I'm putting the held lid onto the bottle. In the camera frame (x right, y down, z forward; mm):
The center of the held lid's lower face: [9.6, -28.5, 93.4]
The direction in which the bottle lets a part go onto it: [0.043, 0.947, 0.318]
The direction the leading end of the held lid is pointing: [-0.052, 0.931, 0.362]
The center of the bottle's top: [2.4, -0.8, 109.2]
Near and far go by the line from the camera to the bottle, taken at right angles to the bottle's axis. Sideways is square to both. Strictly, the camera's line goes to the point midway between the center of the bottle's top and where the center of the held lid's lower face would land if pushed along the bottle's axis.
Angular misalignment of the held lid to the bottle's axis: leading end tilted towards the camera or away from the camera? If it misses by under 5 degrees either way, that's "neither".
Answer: neither
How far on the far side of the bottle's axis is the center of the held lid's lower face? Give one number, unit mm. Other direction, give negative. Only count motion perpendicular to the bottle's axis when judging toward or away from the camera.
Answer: -5.7
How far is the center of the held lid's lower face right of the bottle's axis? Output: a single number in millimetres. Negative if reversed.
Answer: 8.9
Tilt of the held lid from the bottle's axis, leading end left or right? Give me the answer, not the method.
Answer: Left
